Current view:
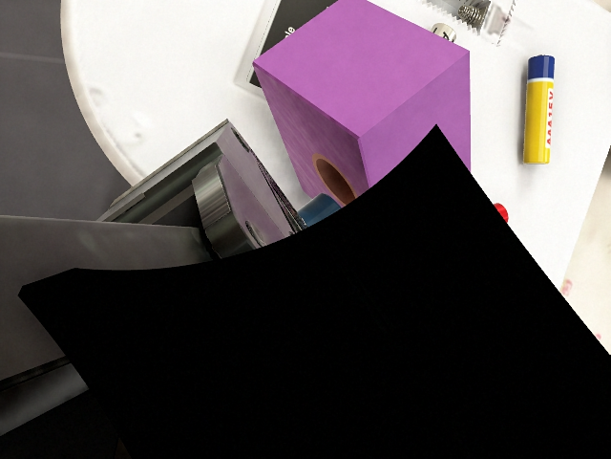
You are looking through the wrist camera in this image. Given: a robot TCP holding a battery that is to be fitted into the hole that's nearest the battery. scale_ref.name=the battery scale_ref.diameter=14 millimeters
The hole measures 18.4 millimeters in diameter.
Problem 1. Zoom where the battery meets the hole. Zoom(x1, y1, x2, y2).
zoom(300, 90, 470, 260)
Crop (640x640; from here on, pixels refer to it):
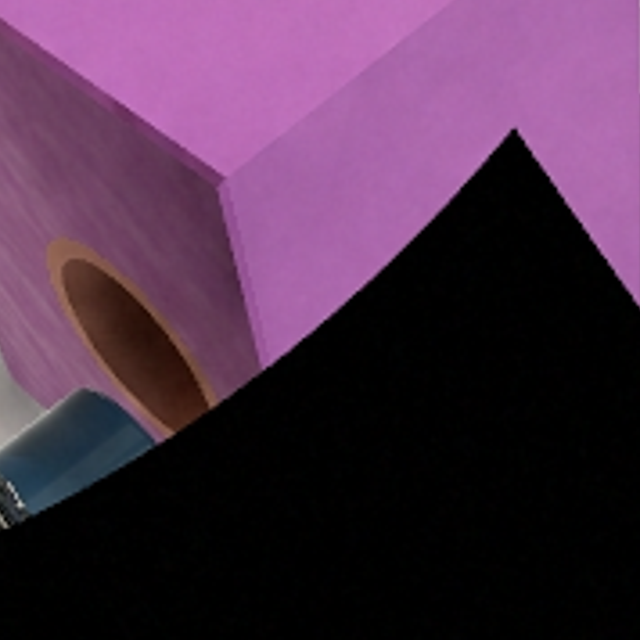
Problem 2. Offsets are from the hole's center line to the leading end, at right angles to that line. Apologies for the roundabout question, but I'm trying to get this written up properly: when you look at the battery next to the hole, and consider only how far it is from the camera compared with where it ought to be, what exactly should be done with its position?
Move it farther from the camera
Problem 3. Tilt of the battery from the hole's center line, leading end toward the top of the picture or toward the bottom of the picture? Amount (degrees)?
down, 1°
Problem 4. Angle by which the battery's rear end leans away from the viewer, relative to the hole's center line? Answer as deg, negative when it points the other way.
0
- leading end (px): (141, 458)
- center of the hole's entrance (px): (136, 351)
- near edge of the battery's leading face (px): (163, 443)
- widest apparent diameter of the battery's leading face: 190 px
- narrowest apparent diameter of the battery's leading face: 51 px
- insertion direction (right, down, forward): [0.76, -0.62, 0.20]
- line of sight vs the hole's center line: 73°
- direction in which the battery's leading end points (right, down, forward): [0.77, -0.60, 0.20]
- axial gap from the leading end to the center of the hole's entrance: 8.8 mm
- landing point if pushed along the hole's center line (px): (229, 386)
